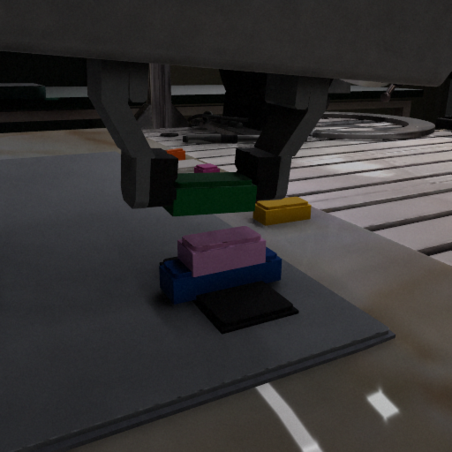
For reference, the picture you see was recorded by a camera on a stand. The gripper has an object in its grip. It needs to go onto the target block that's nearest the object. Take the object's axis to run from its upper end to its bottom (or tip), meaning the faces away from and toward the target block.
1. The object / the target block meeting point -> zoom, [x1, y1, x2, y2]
[100, 130, 310, 340]
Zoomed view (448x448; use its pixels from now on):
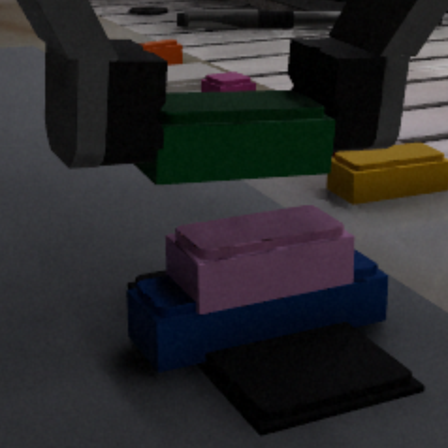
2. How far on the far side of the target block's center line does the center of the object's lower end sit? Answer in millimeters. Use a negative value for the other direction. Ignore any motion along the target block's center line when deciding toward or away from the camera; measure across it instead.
-8.2
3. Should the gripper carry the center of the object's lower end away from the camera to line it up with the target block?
Yes
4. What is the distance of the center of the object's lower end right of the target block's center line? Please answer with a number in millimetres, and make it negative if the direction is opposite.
-5.7
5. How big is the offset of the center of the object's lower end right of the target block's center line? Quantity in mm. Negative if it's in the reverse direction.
-5.7
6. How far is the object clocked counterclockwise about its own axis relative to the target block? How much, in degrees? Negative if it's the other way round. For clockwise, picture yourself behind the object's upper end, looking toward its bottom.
-1.7
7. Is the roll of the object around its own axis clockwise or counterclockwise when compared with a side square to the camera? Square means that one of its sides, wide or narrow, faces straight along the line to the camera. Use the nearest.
Counterclockwise
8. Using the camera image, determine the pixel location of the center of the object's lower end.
(228, 165)
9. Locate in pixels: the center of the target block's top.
(260, 225)
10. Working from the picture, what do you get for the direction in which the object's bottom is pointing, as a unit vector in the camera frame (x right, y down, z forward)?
[-0.08, 0.94, 0.32]
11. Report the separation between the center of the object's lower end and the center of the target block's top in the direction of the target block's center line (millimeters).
14.2 mm
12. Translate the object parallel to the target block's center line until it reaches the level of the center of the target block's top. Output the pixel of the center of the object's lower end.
(228, 241)
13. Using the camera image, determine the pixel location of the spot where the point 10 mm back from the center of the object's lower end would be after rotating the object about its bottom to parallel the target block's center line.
(228, 109)
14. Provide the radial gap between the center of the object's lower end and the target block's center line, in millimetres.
10.0 mm
